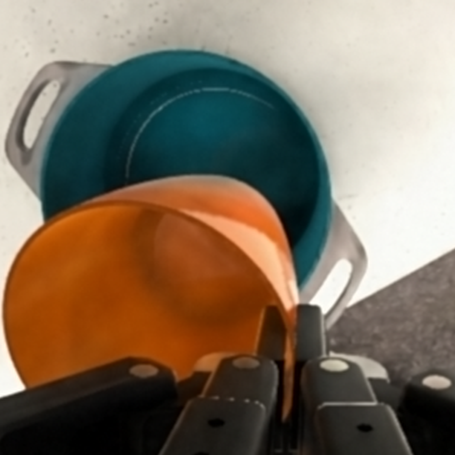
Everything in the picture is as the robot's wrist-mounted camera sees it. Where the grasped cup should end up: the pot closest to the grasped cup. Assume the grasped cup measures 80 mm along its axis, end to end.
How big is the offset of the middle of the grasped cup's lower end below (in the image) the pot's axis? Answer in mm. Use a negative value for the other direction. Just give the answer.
12.2
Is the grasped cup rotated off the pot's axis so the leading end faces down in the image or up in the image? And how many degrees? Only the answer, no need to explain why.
up, 7°
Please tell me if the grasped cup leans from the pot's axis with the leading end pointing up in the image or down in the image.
up
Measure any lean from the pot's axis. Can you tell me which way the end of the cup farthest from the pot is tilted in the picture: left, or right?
Left
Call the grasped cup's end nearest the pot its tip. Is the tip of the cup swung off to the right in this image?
Yes.
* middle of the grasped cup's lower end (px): (216,241)
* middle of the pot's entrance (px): (178,201)
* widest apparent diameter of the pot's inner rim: 290 px
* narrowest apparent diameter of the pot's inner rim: 277 px
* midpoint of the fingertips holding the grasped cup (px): (291,341)
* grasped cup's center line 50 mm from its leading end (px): (173,302)
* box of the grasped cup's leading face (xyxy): [151, 174, 285, 304]
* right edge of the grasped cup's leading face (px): (285,246)
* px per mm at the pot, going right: 2.6
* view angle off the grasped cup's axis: 25°
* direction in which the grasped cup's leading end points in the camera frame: [0.21, -0.35, 0.91]
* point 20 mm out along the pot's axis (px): (165,211)
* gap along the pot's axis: 11.0 mm
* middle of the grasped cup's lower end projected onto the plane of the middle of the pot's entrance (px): (221,235)
